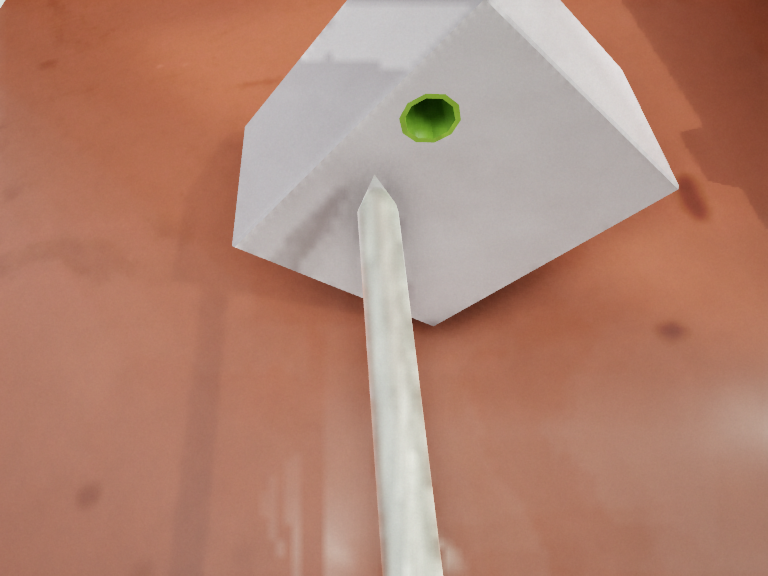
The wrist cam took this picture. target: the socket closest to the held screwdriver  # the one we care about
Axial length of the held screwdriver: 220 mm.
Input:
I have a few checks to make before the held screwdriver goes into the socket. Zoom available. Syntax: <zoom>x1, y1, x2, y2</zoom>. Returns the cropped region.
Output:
<zoom>220, 80, 530, 390</zoom>
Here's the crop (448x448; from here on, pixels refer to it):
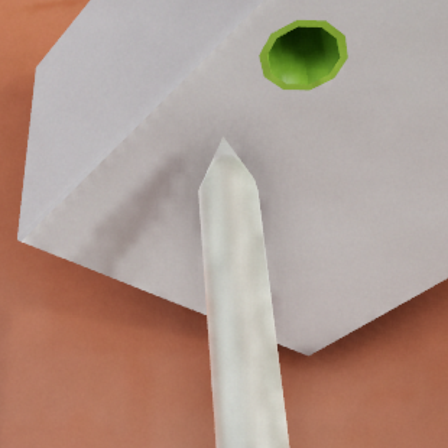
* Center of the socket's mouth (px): (303, 56)
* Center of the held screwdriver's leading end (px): (223, 136)
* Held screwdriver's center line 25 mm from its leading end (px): (248, 408)
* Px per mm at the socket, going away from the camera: 9.6
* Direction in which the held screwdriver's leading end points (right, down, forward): [-0.08, -0.84, 0.54]
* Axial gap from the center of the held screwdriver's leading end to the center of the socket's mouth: 4.2 mm
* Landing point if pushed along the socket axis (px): (220, 101)
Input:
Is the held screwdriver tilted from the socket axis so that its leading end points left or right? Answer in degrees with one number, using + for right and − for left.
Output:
-1
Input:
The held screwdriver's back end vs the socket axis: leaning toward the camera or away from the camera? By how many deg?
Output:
0°
